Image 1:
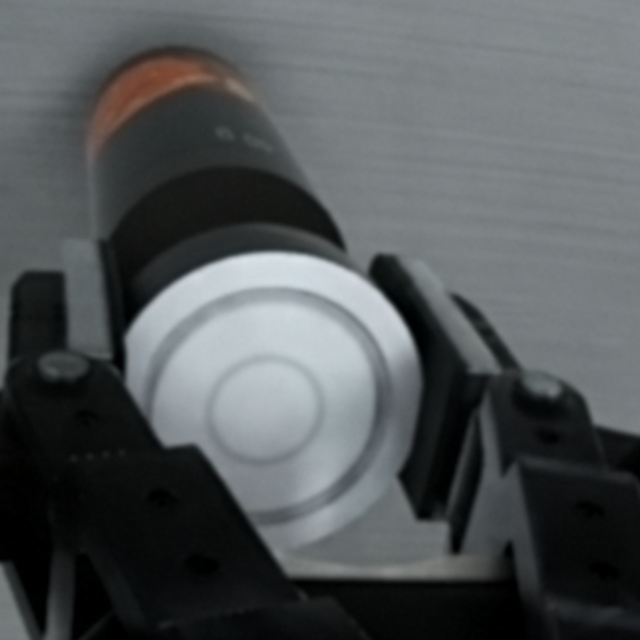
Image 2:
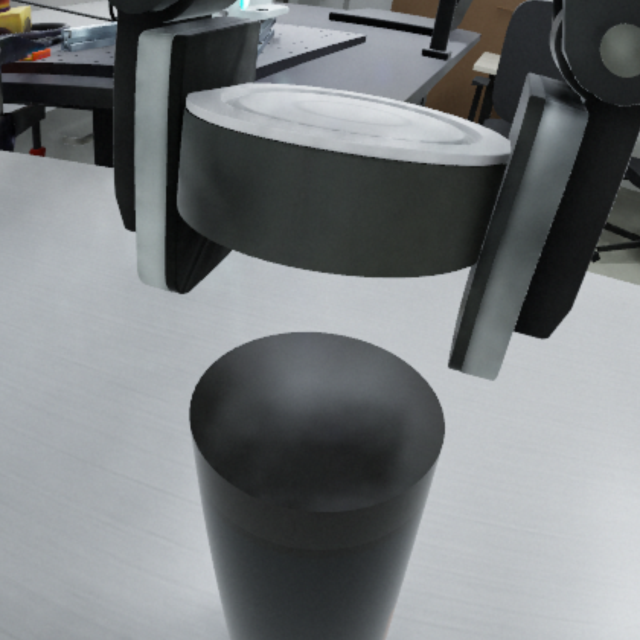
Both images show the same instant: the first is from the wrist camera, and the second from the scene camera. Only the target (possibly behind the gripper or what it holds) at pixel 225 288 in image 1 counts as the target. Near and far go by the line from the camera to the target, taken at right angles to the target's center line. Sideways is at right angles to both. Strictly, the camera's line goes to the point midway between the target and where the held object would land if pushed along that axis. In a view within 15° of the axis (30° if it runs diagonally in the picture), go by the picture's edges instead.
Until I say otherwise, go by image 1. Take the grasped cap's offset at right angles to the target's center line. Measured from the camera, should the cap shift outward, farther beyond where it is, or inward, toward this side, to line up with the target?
Outward

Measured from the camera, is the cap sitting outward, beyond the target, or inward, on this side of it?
Inward

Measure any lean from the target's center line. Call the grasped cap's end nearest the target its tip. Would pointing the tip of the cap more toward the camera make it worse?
No

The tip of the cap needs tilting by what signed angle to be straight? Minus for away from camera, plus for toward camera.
+5°

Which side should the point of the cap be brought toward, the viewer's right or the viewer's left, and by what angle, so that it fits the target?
The viewer's right, 3°

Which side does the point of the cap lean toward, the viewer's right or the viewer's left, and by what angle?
The viewer's left, 3°
